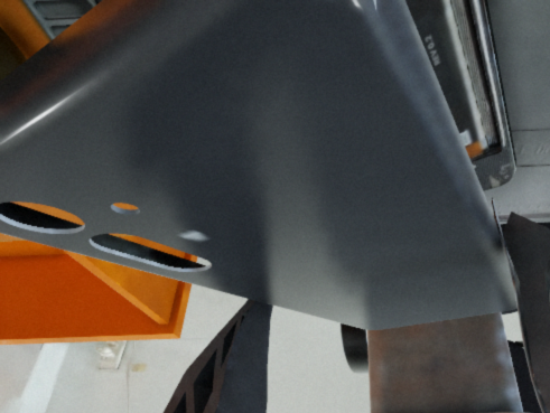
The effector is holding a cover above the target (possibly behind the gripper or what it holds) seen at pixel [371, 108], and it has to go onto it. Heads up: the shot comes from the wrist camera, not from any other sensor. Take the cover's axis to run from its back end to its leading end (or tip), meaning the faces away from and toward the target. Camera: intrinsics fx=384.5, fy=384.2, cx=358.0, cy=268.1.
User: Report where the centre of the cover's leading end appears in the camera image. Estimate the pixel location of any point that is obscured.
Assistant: (362, 260)

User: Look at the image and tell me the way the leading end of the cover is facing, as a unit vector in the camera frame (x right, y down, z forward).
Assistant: [-0.07, -0.95, 0.31]

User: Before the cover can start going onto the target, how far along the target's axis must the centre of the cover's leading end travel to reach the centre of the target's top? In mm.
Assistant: 54.7 mm

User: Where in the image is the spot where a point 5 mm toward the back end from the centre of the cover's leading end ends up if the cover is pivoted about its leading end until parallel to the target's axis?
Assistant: (362, 275)

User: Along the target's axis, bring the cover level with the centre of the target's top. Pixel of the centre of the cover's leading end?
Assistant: (358, 131)

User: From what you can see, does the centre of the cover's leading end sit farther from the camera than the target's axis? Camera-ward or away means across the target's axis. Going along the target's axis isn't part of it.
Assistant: yes

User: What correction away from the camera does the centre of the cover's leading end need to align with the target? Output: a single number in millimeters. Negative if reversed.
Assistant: -9.6

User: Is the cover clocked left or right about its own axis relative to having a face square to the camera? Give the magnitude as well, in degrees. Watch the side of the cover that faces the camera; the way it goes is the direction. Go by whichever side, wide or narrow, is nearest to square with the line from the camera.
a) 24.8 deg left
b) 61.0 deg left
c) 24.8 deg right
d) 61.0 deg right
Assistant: a

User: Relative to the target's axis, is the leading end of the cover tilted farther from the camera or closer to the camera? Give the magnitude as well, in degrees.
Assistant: 11.6 deg closer

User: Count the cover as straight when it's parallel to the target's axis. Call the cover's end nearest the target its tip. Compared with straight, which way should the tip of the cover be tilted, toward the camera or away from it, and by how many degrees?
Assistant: Away from the camera, 11.6°

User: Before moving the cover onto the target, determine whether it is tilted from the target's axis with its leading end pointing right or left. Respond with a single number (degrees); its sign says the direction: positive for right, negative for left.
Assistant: -2.0

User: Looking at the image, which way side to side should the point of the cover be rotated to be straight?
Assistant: Right

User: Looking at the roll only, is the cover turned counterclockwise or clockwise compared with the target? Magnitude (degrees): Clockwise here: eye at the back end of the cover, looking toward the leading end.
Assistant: 1.2 deg counterclockwise

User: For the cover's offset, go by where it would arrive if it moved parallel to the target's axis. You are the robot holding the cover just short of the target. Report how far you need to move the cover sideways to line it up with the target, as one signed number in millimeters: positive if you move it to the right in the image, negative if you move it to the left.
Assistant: +5.2 mm

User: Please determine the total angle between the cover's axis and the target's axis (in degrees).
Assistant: 11.8
